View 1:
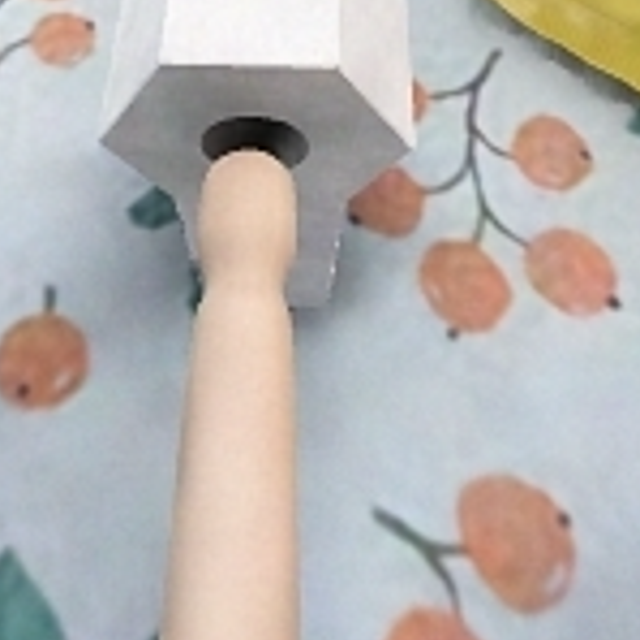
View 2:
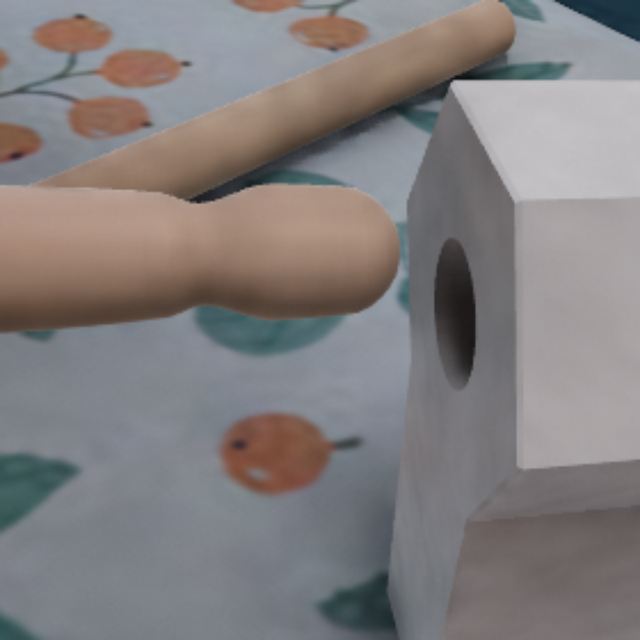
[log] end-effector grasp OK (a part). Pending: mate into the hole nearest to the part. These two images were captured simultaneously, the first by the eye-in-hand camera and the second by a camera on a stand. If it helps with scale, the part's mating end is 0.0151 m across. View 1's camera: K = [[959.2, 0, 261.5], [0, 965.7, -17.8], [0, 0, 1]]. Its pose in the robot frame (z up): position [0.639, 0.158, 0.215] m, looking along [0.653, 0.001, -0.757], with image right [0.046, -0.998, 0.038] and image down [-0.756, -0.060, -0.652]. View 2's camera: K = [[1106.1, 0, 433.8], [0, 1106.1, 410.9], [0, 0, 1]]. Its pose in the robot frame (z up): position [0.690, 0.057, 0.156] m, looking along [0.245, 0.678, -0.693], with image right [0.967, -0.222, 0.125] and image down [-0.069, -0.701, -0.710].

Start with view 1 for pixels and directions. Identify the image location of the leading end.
(249, 156)

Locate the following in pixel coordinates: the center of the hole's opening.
(254, 146)

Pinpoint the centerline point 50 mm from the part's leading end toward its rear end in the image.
(235, 499)

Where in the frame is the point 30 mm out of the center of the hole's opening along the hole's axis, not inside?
(244, 316)

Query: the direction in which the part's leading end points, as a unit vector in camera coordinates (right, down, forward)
[0.03, -0.74, 0.67]

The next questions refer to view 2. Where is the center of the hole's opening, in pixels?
(453, 314)

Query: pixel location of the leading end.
(400, 249)

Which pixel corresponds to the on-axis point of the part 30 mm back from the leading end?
(133, 256)

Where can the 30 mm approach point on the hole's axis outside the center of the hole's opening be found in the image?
(207, 327)

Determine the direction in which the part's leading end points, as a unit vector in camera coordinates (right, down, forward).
[0.96, -0.06, 0.27]

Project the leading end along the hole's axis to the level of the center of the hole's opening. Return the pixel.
(463, 247)

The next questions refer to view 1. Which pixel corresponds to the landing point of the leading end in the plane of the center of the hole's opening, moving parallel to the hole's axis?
(252, 115)

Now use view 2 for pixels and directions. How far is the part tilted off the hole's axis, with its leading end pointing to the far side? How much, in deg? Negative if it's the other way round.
2

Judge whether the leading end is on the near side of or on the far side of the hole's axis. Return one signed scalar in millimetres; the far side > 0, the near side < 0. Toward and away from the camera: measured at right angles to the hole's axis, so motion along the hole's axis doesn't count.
-5.6

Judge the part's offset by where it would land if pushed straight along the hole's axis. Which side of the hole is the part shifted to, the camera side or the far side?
The camera side, 5.6 mm.

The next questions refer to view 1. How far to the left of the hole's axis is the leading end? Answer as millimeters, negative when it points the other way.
0.7

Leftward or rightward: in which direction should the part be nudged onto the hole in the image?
Rightward
